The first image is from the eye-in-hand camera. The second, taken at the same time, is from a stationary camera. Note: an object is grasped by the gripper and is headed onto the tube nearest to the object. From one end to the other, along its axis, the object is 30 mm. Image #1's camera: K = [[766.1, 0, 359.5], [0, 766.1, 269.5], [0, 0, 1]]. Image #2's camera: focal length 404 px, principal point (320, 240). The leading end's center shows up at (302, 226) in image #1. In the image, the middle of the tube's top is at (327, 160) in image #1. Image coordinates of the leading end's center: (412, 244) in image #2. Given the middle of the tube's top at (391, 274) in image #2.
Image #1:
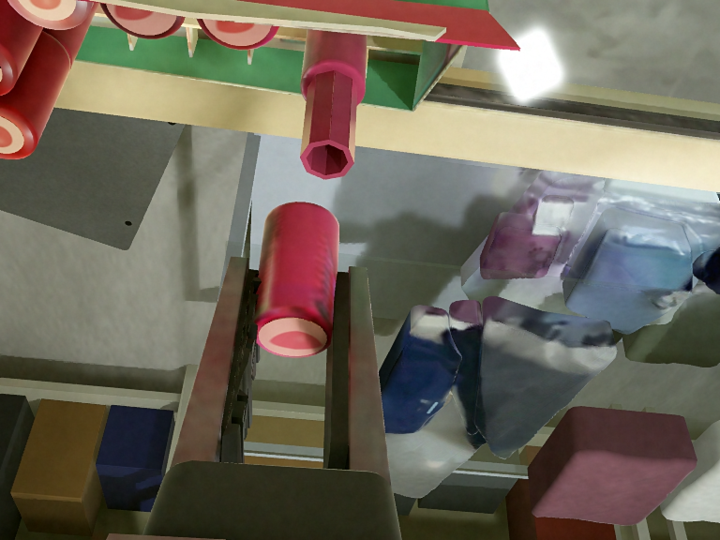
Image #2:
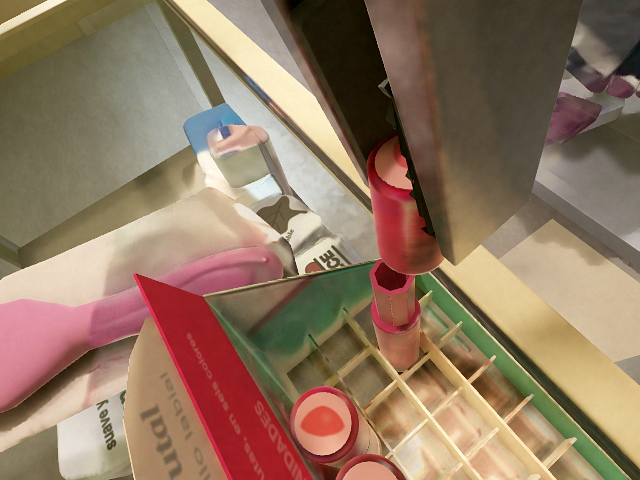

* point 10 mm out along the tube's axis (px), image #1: (324, 189)
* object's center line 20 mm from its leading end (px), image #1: (296, 297)
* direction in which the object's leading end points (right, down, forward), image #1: [0.02, -0.78, 0.62]
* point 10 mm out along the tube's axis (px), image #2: (389, 258)
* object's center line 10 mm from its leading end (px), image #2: (412, 221)
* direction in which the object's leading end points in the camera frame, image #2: [0.19, 0.53, 0.83]
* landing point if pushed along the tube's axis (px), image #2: (412, 277)
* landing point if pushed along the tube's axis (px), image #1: (307, 170)

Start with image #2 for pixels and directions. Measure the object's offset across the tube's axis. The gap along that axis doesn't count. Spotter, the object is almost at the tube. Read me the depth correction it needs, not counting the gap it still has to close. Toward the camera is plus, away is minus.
-1.0 mm

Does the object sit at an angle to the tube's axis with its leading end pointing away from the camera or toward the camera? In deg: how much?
1° toward

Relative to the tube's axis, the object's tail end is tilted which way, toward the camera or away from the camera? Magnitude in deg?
1° away
